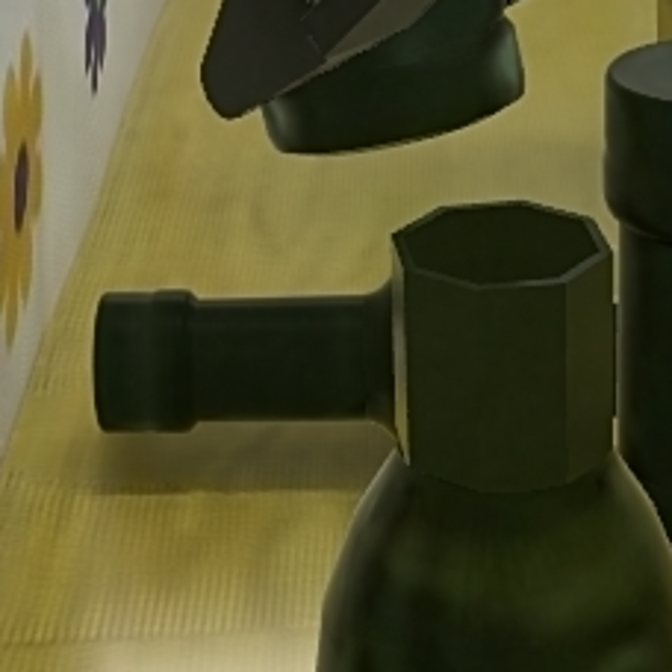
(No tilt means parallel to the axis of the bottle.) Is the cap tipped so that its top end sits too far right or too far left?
left

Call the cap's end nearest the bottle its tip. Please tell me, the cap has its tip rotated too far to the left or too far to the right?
Too far to the right.

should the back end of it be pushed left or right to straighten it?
right

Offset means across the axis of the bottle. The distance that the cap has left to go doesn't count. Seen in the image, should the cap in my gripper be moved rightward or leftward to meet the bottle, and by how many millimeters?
Rightward, 11.4 mm

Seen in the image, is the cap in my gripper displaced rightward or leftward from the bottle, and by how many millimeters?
Leftward, 11.4 mm

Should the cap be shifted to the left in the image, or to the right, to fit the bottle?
It should be shifted to the right.

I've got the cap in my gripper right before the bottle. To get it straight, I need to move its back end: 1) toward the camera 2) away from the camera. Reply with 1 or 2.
1

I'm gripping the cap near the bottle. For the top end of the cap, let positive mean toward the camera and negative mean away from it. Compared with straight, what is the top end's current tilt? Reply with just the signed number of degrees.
-10.6

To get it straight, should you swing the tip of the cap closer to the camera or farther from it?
farther

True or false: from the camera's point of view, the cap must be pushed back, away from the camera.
False
